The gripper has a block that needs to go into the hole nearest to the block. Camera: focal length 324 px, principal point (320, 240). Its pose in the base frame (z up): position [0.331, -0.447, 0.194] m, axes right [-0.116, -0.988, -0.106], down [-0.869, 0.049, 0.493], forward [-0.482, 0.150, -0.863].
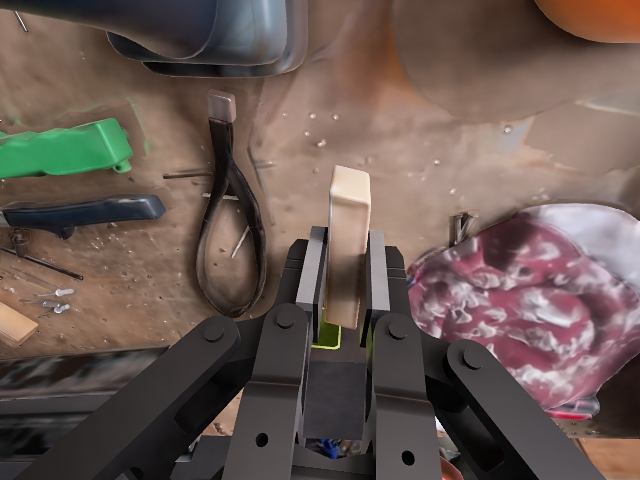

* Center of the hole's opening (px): (318, 325)
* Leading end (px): (341, 311)
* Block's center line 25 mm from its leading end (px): (345, 272)
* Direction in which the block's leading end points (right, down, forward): [-0.02, 0.77, 0.64]
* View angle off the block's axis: 38°
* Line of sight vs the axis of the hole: 47°
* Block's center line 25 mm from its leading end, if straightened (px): (336, 265)
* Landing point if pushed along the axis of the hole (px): (343, 329)
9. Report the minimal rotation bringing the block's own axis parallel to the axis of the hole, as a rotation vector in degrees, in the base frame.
[0, 10, 9]
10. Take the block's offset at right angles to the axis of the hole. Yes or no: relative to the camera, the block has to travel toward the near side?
No
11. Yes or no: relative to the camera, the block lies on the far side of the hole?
No
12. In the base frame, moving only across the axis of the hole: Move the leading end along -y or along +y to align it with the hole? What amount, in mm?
12 mm +y
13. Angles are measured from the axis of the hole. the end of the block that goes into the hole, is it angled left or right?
left
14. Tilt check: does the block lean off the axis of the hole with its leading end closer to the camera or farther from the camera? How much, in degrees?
11° farther
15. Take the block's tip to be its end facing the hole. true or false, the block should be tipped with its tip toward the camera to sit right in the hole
true
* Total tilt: 13°
